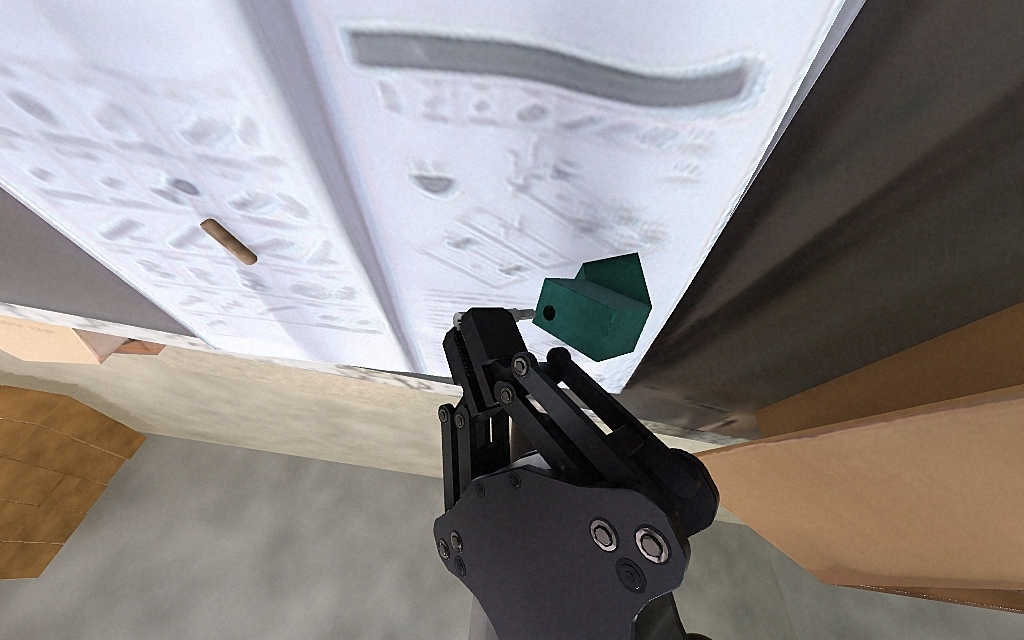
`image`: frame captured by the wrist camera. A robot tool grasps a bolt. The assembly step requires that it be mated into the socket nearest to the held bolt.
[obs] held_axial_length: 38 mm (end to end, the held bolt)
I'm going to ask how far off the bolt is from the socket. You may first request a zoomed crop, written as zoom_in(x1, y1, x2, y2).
zoom_in(480, 260, 590, 370)
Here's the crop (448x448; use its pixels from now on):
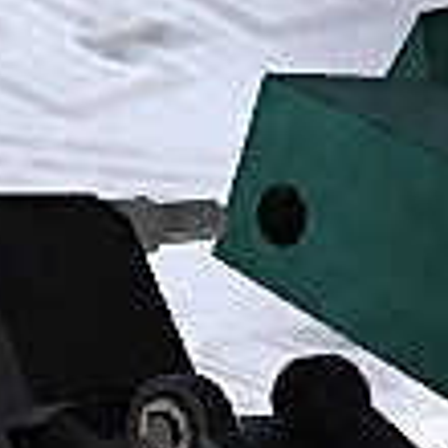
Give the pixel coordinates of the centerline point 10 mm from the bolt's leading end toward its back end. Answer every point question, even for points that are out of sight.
(144, 226)
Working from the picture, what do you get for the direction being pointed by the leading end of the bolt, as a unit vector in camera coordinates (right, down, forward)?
[0.70, -0.08, 0.71]
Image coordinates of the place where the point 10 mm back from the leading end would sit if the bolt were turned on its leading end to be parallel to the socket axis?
(141, 224)
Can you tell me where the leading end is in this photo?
(210, 219)
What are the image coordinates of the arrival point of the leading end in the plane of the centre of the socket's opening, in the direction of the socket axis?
(315, 211)
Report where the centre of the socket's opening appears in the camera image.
(281, 215)
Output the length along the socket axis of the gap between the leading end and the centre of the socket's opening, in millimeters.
17 mm
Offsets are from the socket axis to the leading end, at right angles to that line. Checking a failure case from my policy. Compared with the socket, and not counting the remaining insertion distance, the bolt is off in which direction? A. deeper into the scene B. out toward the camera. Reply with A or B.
B
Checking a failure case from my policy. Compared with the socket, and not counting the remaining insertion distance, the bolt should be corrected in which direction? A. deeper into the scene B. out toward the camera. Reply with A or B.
A
